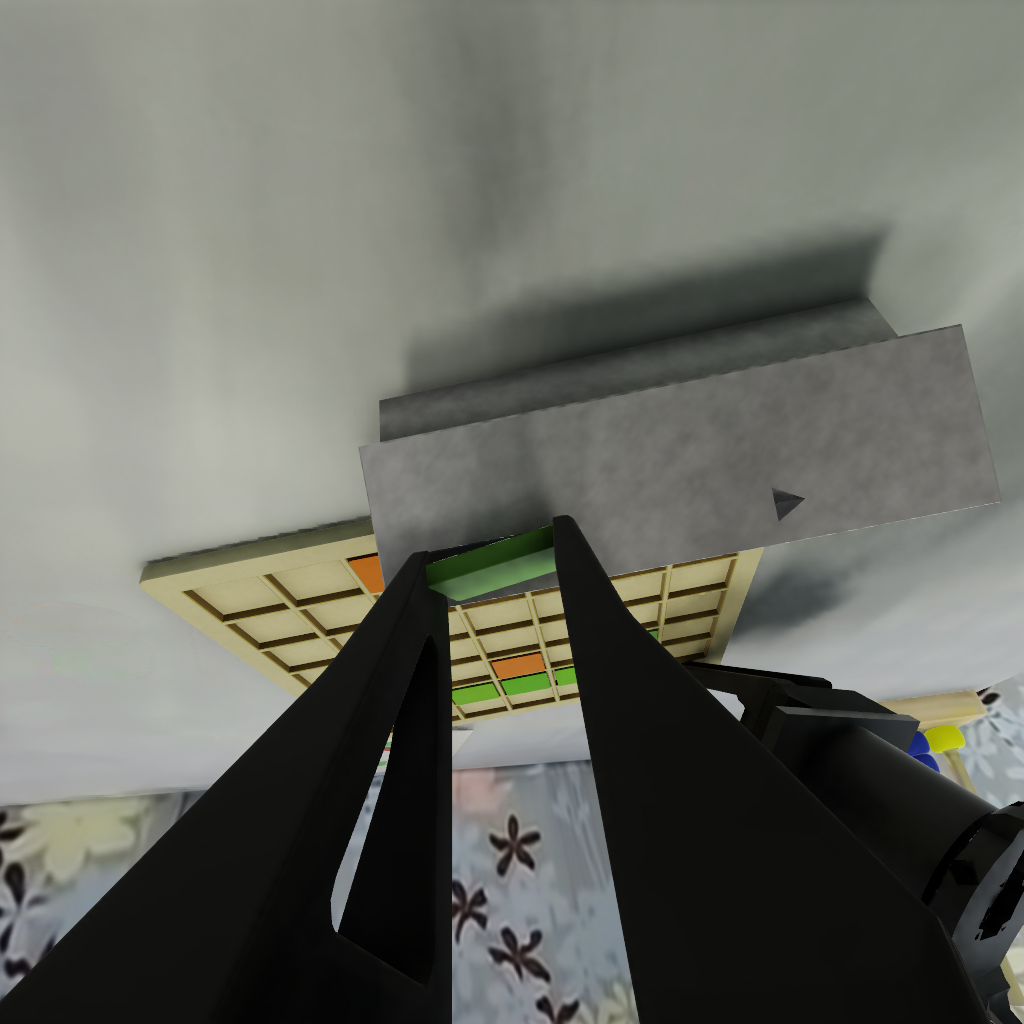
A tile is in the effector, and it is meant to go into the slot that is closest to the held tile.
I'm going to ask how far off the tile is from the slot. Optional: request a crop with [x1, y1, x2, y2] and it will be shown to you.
[380, 430, 740, 790]
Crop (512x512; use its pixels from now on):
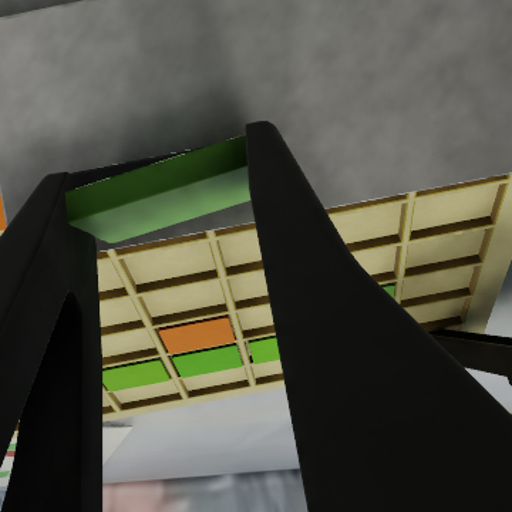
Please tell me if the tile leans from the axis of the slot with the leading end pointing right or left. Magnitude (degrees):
right, 5°
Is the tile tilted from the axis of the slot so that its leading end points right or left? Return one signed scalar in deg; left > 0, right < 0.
-5
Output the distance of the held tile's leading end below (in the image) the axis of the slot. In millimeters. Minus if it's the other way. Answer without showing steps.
3.0
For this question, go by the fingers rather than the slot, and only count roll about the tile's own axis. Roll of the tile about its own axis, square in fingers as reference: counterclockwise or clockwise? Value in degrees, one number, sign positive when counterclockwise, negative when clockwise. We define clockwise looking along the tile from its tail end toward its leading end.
9
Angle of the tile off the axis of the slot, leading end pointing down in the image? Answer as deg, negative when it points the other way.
12
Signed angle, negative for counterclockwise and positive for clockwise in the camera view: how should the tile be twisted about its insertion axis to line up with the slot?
7°
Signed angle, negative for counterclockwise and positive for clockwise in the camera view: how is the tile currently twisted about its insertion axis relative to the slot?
-7°
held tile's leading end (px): (186, 207)
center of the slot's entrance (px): (147, 186)
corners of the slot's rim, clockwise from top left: (46, 177), (238, 139), (249, 195), (57, 232)
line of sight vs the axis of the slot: 6°
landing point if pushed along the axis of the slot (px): (187, 206)
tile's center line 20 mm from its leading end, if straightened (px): (178, 218)
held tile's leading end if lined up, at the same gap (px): (146, 186)
